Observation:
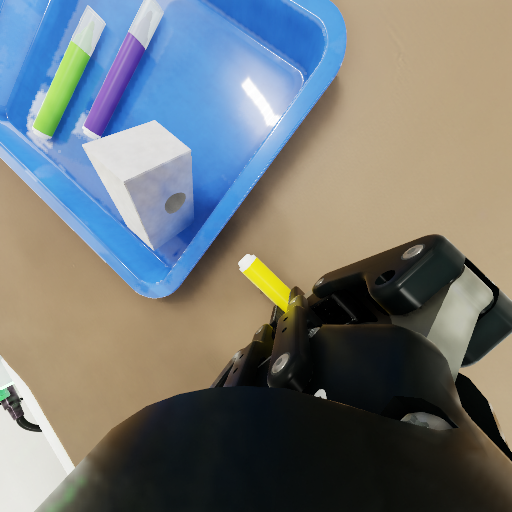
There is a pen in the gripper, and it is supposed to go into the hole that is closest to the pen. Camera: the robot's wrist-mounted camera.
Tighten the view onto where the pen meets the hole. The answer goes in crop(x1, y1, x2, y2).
crop(130, 140, 340, 350)
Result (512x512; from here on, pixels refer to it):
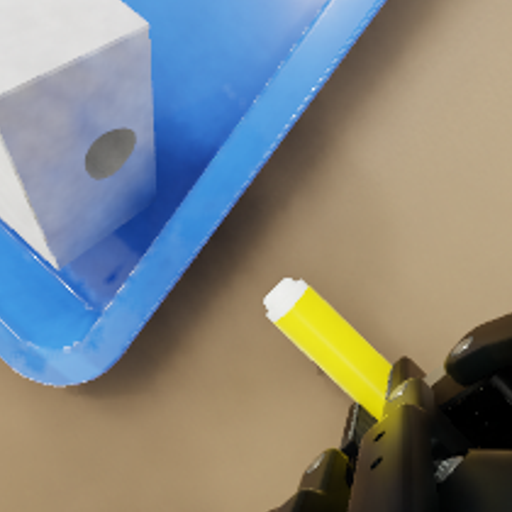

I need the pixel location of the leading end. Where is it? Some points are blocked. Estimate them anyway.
(274, 289)

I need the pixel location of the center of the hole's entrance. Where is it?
(110, 153)

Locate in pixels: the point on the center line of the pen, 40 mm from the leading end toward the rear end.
(368, 379)

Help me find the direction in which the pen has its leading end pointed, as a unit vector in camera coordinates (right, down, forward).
[-0.72, -0.69, -0.11]

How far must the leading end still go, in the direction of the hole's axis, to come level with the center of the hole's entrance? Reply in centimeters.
6.72 cm

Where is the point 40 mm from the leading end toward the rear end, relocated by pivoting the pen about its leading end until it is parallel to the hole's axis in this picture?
(377, 379)

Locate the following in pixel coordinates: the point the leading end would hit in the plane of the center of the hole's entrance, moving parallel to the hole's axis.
(113, 149)

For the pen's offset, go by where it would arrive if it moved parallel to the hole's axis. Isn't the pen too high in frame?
Yes

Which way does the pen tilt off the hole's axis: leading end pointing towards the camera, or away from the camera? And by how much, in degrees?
towards, 13°
